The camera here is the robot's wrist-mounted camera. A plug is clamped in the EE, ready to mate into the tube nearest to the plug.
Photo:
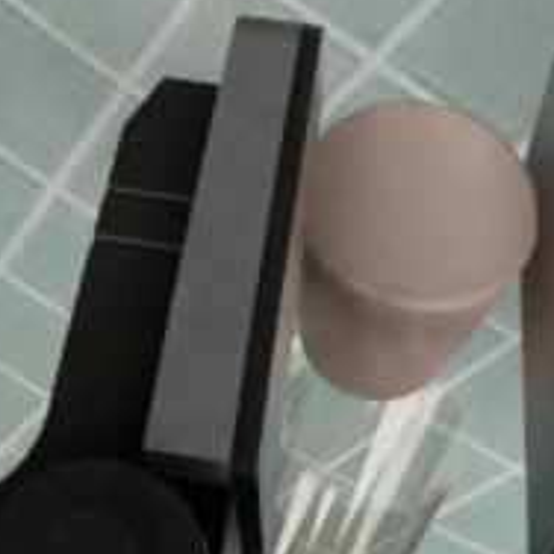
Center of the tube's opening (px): (375, 422)
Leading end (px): (375, 331)
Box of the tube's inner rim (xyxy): [290, 354, 458, 495]
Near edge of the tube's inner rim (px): (350, 489)
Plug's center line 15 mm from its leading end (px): (397, 266)
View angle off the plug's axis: 24°
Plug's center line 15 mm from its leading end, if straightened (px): (410, 235)
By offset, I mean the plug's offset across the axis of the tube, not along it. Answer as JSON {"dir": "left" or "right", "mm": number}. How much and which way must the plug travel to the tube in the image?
{"dir": "right", "mm": 3}
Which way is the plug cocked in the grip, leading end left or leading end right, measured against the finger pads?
Left
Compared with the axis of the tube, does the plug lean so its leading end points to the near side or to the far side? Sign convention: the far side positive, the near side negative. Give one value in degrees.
+14
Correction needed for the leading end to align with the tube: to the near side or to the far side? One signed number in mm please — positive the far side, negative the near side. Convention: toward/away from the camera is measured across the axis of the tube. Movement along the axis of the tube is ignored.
-7
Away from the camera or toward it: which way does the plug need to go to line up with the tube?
toward
